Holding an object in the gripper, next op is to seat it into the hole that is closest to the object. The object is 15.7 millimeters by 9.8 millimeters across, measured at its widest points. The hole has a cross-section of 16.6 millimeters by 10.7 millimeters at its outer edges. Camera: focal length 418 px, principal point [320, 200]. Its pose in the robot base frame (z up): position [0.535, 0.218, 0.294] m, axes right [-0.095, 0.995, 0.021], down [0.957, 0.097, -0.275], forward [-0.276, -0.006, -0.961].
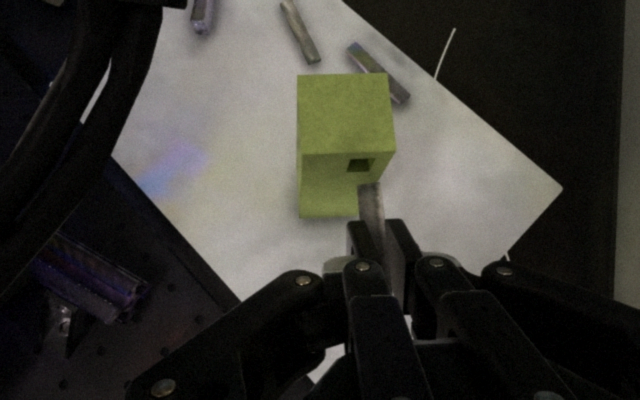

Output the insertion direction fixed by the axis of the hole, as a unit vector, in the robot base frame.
[-0.99, -0.16, 0.00]

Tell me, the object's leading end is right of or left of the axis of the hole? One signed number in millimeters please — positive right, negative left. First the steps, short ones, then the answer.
Leading end at [369, 189], hole at [360, 165]
Gap along the axis ≈ 10.0 mm
Pushed straight in, it lands at [367, 167]
Its miss has a component of 6.9 px right
Scale that way ≈ 2.31 px/mm
Offset = 6.9 / 2.31 = 3.0 mm
So: +3.0

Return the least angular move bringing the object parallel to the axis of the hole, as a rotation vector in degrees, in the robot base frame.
[-1, 5, 1]

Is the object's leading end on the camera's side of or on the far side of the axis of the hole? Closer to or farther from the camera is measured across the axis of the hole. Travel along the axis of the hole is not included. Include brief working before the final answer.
Leading end at [369, 189], hole at [360, 165]
Gap along the axis ≈ 10.0 mm
Pushed straight in, it lands at [367, 167]
Its miss has a component of 2.5 px away from the camera
Scale that way ≈ 0.78 px/mm
Offset = 2.5 / 0.78 = 3.2 mm
So: Far side

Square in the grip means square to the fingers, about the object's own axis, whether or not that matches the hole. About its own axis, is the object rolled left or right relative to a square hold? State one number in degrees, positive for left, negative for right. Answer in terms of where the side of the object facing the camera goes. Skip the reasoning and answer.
+13

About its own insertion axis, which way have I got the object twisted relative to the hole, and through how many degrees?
Counterclockwise, through 15 degrees.

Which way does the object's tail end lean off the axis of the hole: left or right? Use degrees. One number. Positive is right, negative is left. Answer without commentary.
0

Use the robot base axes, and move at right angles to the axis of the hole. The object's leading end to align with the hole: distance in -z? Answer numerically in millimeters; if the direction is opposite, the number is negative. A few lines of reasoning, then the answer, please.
Move right ≈ -3.0 mm, along [-0.16, 0.98, 0.16]
Move away from the camera ≈ -3.2 mm, along [-0.02, 0.15, -0.99]
z: -3.0 × 0.16 + -3.2 × -0.99 = 2.7 mm
So: -2.7

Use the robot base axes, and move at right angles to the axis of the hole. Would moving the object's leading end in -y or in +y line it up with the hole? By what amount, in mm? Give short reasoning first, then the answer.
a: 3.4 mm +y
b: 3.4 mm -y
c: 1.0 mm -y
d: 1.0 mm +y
Move right ≈ -3.0 mm, along [-0.16, 0.98, 0.16]
Move away from the camera ≈ -3.2 mm, along [-0.02, 0.15, -0.99]
y: -3.0 × 0.98 + -3.2 × 0.15 = -3.4 mm
So: b

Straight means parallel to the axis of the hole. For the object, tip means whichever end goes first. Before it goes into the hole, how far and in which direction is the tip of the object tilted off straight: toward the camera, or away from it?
5° away from the camera

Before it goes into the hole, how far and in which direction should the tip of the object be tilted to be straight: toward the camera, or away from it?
5° toward the camera

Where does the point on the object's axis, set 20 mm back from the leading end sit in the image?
[374, 233]

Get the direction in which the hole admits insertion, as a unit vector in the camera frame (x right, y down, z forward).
[-0.07, -0.96, 0.27]
